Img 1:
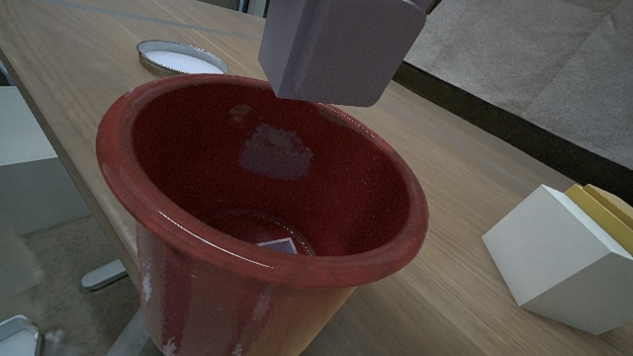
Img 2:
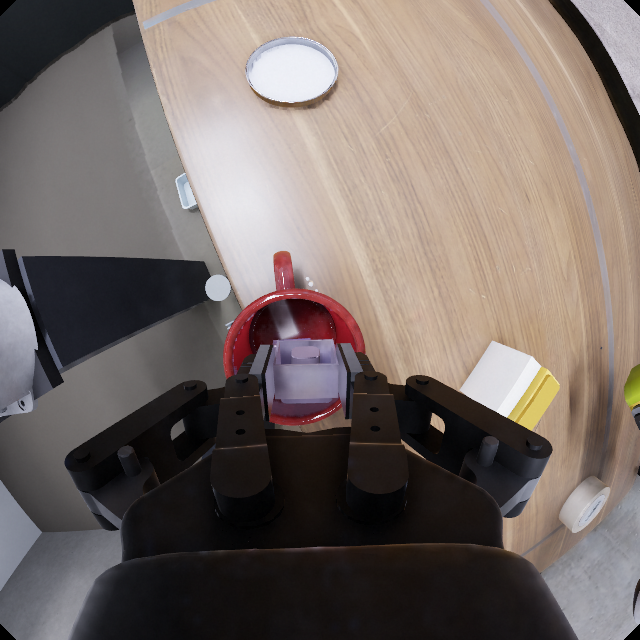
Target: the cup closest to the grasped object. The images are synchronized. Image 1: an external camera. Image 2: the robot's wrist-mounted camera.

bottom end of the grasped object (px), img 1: (315,84)
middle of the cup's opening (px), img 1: (294,139)
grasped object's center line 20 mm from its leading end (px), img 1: (342,15)
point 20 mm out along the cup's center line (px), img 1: (317,76)
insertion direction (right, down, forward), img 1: [-0.35, 0.75, 0.56]
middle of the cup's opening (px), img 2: (295,362)
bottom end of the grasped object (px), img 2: (305,355)
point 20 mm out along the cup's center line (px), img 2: (296,373)
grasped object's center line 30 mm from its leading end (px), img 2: (306,380)
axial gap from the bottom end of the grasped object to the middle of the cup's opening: 14.7 mm
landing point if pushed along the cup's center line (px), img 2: (304,348)
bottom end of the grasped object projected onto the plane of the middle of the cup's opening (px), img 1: (300,125)

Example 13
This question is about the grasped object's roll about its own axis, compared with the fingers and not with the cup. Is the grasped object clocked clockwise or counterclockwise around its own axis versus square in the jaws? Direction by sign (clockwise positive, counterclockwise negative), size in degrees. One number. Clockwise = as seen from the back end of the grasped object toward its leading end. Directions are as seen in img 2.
0

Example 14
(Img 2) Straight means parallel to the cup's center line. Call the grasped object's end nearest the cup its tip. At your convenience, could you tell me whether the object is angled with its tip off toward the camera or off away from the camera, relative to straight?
Toward

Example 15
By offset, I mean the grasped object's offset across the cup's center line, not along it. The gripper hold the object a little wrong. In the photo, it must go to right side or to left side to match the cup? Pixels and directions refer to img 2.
Left side

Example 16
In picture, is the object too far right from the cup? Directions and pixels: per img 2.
Yes

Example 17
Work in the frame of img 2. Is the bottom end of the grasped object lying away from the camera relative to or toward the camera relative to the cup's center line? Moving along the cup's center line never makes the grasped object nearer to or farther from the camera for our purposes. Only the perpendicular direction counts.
toward

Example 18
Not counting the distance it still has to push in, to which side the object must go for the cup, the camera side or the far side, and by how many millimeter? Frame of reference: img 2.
To the far side, 8.3 mm.
